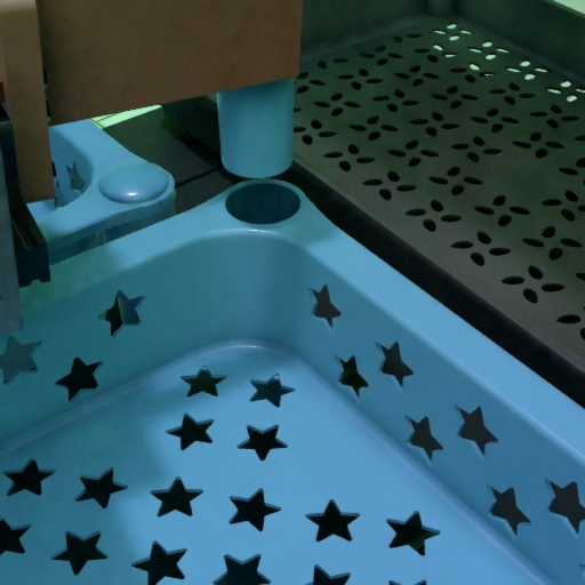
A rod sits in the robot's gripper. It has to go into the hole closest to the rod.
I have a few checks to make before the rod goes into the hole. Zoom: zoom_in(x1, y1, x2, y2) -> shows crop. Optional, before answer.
zoom_in(150, 70, 360, 280)
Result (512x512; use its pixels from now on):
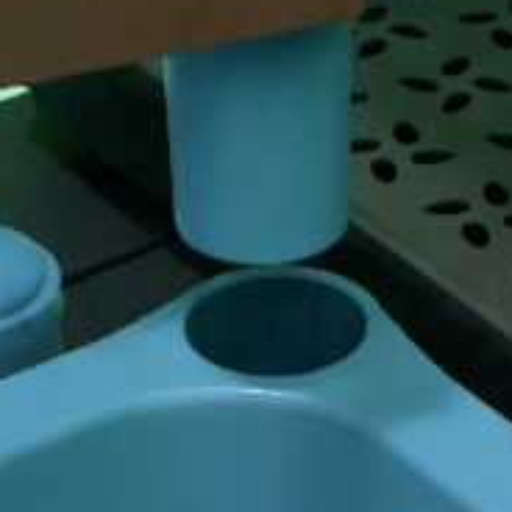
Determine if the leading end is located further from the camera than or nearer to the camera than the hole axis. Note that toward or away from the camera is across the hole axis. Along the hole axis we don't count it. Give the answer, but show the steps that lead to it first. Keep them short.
Leading end at (263, 227), hole at (276, 322)
Gap along the axis ≈ 14.2 mm
Pushed straight in, it lands at (266, 343)
Its miss has a component of 20.9 px nearer to the camera
Scale that way ≈ 5.31 px/mm
Offset = 20.9 / 5.31 = 3.9 mm
So: nearer
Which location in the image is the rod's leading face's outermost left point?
(175, 229)
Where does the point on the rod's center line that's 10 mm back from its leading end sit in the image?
(260, 138)
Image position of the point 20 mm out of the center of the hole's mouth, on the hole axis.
(271, 156)
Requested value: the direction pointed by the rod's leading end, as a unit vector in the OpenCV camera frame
[0.01, 0.79, 0.61]
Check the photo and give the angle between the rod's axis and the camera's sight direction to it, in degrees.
60
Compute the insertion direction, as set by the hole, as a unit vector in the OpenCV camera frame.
[0.00, 0.78, 0.63]
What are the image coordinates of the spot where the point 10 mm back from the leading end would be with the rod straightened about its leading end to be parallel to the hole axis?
(260, 139)
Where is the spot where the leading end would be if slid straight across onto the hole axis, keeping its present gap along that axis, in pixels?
(272, 206)
